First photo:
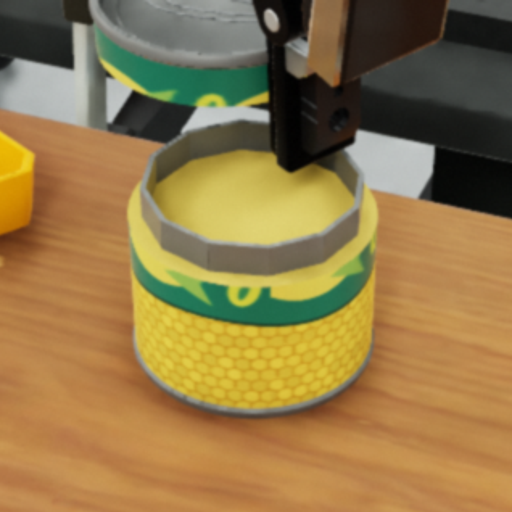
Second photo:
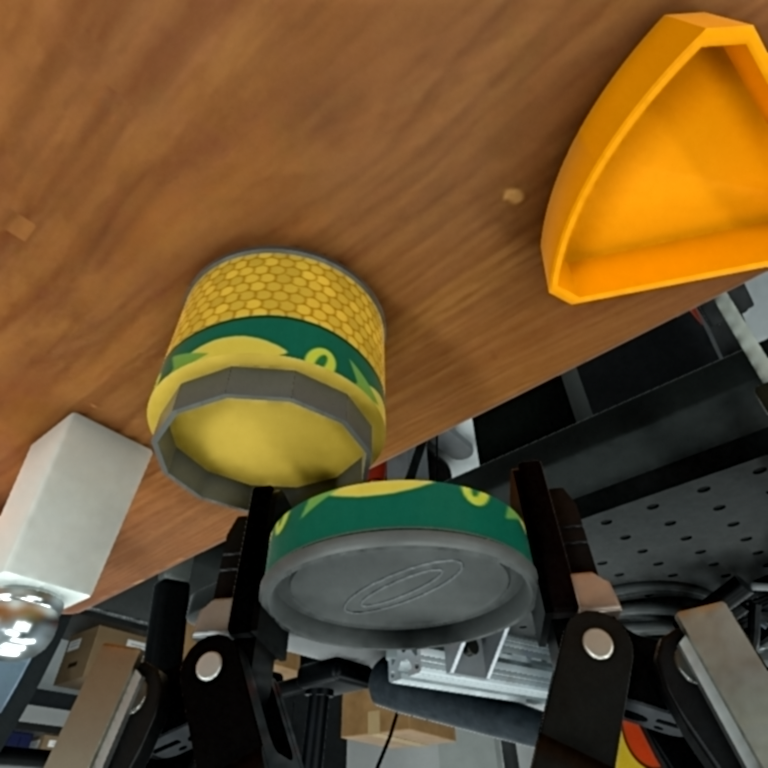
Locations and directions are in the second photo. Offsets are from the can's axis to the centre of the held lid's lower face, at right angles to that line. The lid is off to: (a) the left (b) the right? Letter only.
b
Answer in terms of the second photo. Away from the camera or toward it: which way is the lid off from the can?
away
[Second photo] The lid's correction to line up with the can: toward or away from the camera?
Toward
